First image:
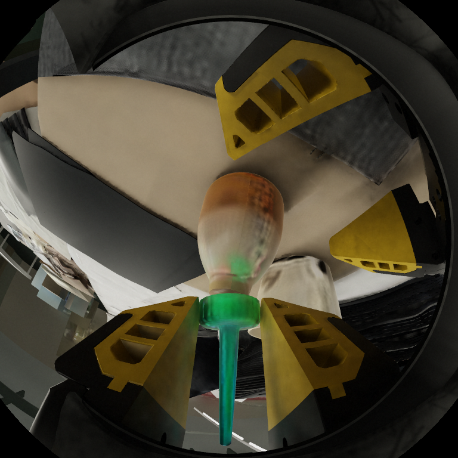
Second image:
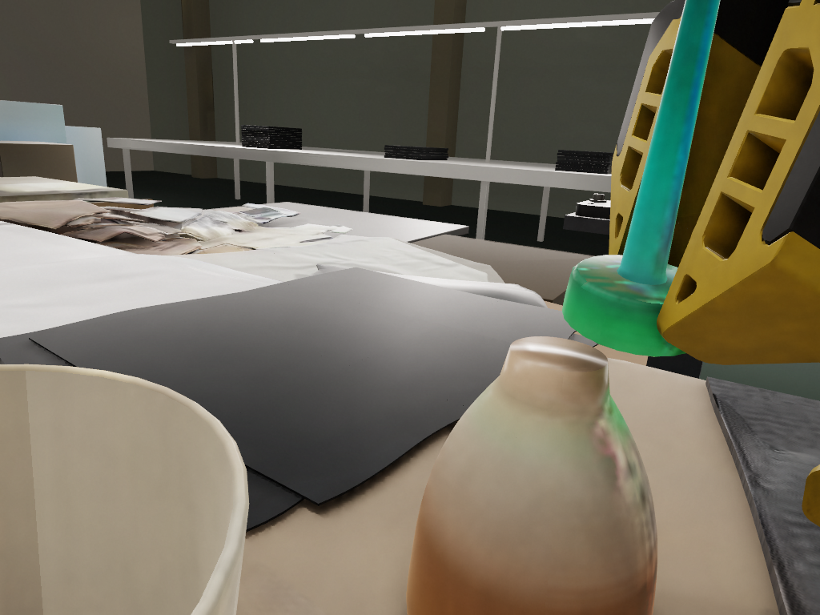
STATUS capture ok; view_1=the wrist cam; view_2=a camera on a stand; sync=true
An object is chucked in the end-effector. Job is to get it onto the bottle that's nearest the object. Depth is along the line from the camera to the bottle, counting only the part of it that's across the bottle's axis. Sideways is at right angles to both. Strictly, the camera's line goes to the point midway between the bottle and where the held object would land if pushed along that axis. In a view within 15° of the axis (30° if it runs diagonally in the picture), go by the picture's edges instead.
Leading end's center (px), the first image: (229, 303)
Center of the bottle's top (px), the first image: (228, 296)
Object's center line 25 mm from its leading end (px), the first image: (229, 349)
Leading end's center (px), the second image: (628, 324)
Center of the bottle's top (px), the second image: (557, 352)
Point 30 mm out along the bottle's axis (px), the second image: (574, 234)
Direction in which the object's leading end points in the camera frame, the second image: [-0.06, 0.89, 0.45]
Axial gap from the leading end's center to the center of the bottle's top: 9 mm
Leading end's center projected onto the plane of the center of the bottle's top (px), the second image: (622, 360)
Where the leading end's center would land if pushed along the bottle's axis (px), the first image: (232, 287)

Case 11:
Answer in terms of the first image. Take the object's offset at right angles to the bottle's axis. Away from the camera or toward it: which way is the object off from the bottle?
toward

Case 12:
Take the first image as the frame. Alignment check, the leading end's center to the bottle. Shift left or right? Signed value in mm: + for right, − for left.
-1

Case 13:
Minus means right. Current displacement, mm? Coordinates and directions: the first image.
-1 mm

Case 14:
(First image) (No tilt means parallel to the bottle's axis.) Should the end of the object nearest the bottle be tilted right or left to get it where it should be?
right

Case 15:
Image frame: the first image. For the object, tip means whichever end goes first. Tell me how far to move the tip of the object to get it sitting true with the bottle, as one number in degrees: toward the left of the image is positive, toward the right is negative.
-10°

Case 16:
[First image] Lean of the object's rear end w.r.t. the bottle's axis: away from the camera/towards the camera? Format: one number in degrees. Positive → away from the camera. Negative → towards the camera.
-1

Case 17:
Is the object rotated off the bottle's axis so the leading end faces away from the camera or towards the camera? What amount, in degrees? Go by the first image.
1° away

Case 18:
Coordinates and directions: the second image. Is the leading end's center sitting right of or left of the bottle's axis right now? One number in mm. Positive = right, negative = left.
15

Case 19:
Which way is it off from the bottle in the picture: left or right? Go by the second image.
Right
